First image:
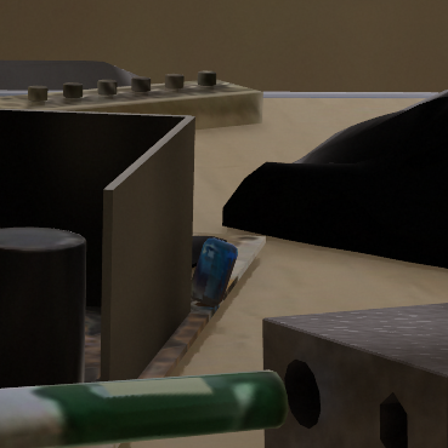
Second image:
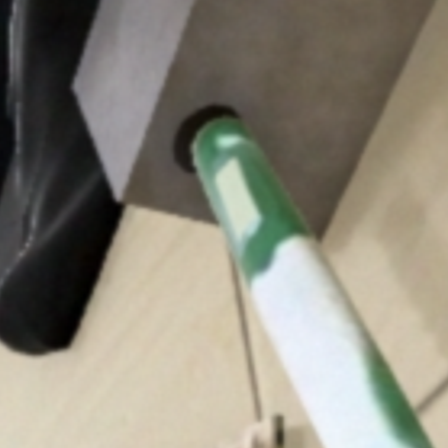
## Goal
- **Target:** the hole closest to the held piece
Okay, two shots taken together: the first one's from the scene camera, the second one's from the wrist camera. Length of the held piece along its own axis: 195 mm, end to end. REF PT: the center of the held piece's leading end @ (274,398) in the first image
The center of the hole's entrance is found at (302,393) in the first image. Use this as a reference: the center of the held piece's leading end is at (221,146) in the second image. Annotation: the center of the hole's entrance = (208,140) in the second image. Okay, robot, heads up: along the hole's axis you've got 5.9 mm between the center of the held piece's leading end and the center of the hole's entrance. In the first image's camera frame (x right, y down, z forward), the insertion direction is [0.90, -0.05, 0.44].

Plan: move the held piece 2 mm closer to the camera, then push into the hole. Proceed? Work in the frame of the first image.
Not yet. That move goes the wrong way. Shift the held piece 2 mm farther from the camera. Then push it straight in.

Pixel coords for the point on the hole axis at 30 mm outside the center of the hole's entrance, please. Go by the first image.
(128,410)

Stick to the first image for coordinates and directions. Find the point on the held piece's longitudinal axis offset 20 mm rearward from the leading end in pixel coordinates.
(159,408)

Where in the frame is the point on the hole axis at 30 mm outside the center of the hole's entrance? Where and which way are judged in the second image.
(256,237)

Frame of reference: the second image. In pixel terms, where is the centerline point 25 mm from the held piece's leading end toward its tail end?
(262,224)

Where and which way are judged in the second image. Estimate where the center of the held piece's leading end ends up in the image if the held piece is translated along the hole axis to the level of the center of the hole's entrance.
(212,128)

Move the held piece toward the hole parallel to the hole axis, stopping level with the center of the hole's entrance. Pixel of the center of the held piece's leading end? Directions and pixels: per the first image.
(308,395)
